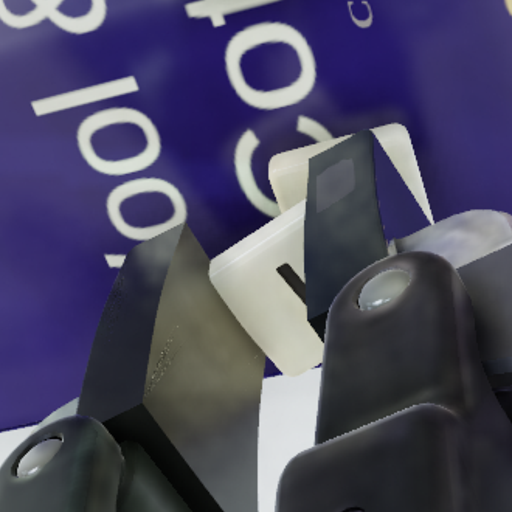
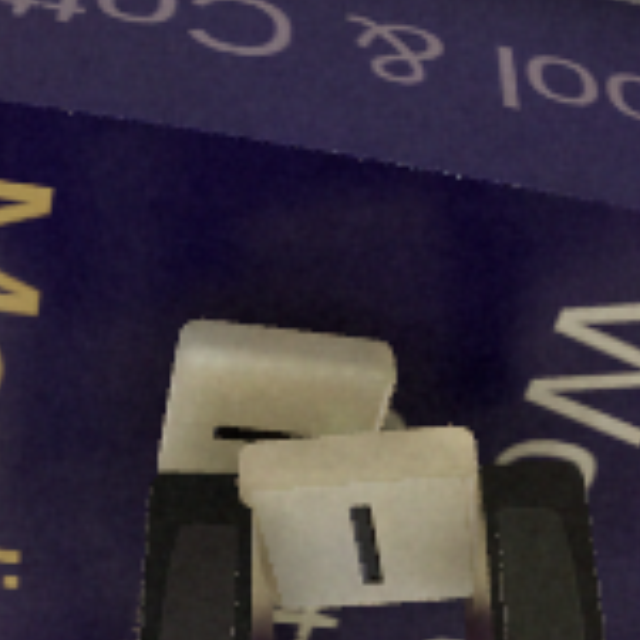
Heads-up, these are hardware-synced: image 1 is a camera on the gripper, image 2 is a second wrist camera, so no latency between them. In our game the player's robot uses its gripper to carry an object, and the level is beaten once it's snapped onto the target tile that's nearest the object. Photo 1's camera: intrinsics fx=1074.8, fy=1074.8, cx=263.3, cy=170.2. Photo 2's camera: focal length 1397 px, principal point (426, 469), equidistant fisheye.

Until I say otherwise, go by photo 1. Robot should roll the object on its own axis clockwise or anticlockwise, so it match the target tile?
clockwise

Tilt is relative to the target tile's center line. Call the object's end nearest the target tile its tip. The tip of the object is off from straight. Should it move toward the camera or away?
toward

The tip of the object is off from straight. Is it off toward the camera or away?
away

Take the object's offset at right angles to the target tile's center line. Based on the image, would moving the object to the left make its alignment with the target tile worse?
Yes

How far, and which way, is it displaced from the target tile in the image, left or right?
6.8 mm left

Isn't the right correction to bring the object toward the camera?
Yes
